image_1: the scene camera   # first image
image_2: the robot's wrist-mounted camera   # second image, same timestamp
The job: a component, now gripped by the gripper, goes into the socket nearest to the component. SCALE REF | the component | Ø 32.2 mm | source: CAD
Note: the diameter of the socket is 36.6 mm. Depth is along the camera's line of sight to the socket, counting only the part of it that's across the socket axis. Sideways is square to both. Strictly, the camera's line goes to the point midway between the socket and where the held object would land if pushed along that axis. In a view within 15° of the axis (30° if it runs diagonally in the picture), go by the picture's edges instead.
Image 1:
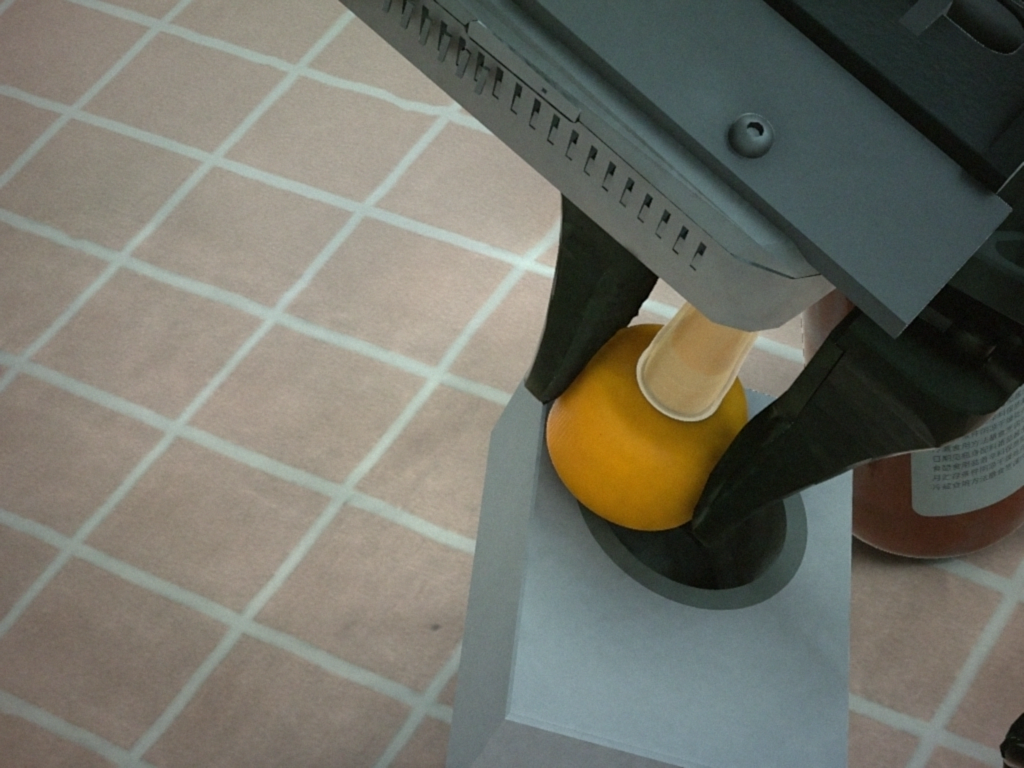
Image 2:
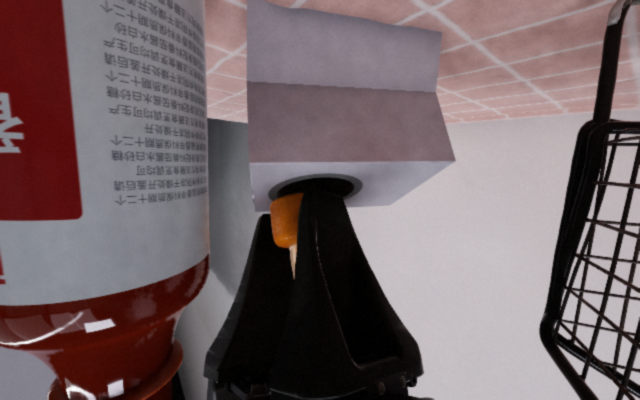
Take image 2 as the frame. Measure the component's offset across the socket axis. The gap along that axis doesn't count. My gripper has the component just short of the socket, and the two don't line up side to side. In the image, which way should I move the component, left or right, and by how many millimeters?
Right, 7.6 mm
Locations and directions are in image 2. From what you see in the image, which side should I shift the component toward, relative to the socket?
The right
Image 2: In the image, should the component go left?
No
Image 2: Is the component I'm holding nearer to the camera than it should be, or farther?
It's farther than it should be.
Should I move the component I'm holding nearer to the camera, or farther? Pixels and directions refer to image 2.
I should move it nearer.
